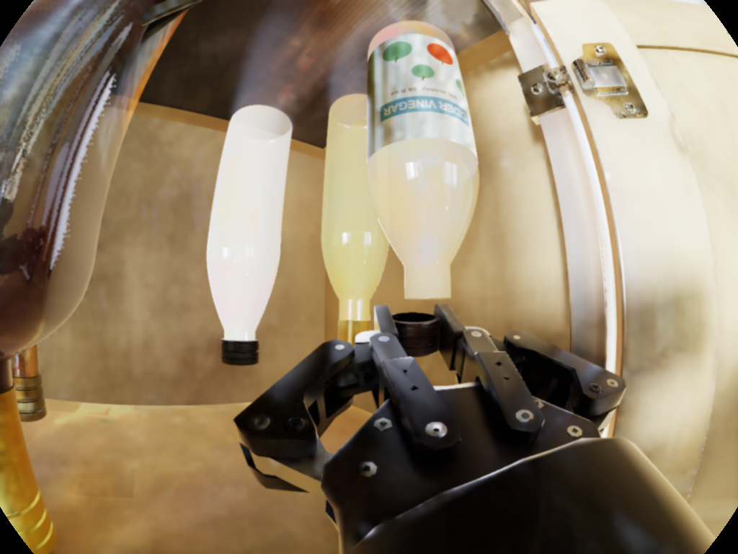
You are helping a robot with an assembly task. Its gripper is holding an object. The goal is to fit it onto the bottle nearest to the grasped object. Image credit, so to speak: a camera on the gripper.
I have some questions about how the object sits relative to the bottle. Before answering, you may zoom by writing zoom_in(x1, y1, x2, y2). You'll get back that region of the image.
zoom_in(340, 260, 470, 390)
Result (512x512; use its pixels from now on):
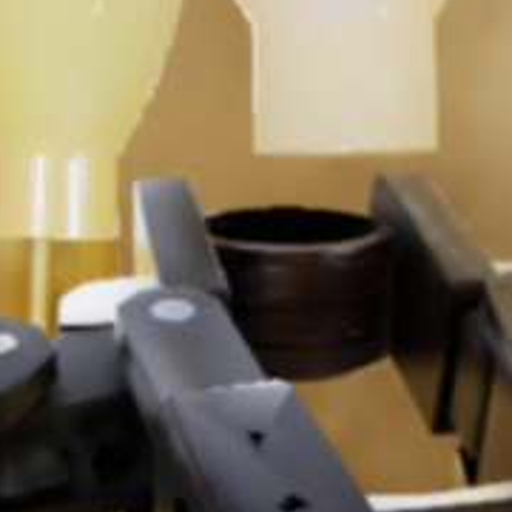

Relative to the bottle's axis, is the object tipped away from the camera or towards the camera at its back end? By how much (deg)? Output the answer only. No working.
away, 12°

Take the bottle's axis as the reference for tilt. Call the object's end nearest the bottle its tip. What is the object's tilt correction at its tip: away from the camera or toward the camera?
The tip needs 12° away from the camera.

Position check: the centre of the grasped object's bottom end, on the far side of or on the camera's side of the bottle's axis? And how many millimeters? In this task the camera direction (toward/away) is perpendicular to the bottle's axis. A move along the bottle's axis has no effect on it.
Unclear from this view: somewhere between 4 mm to the camera's side and 20 mm to the far side. A closer look or another angle would help.
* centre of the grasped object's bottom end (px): [288, 225]
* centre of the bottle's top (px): [346, 151]
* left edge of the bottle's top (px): [253, 152]
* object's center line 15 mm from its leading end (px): [286, 328]
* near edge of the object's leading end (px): [285, 249]
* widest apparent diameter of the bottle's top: 182 px
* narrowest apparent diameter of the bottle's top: 11 px
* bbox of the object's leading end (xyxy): [180, 204, 395, 249]
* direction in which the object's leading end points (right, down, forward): [-0.01, -1.00, -0.08]
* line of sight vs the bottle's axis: 86°

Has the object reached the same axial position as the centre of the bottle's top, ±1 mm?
no
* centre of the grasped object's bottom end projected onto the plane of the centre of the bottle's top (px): [287, 153]
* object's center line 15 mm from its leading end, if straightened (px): [288, 333]
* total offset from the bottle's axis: 8 mm
